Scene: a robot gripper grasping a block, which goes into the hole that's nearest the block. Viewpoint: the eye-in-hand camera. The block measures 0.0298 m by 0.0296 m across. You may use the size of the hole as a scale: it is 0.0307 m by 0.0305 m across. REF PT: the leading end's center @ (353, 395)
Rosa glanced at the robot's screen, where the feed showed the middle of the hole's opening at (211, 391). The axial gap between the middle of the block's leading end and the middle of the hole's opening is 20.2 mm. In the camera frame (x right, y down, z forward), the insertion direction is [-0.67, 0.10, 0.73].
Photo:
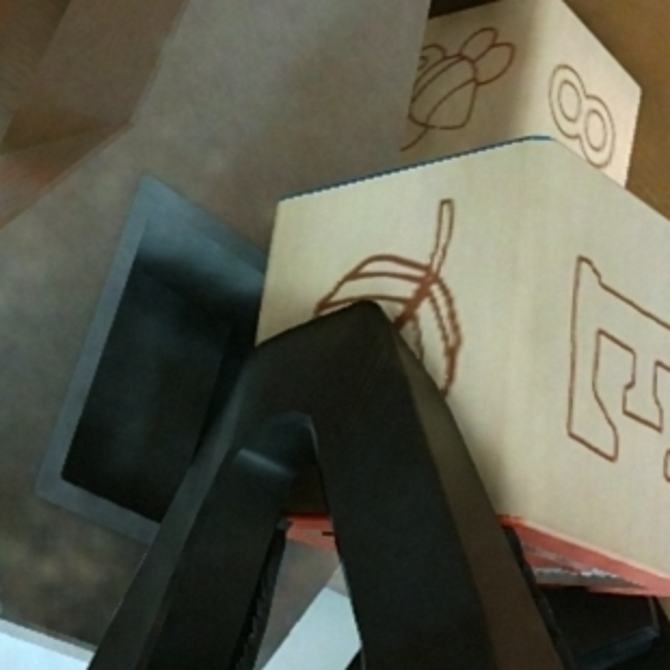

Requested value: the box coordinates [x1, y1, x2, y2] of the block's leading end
[218, 198, 460, 581]

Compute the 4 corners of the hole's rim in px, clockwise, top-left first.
(153, 201), (333, 321), (266, 572), (59, 478)

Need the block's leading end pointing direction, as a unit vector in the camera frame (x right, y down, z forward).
[-0.67, 0.16, 0.73]

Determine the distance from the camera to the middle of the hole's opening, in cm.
13.3 cm

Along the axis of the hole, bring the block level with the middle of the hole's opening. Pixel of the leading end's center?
(212, 395)

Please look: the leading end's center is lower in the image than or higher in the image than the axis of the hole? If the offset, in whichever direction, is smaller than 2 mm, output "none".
none

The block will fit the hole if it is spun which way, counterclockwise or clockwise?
clockwise

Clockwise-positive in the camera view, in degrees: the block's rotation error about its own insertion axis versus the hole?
-6°

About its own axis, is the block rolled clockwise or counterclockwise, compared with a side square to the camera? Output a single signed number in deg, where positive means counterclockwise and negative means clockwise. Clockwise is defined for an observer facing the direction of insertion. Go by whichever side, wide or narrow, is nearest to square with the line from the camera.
-19

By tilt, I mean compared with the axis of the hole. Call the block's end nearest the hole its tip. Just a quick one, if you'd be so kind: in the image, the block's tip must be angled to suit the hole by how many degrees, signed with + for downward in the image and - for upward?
-3°

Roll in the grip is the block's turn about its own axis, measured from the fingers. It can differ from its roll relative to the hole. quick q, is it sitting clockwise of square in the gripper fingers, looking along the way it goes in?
no

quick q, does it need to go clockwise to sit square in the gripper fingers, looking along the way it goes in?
yes
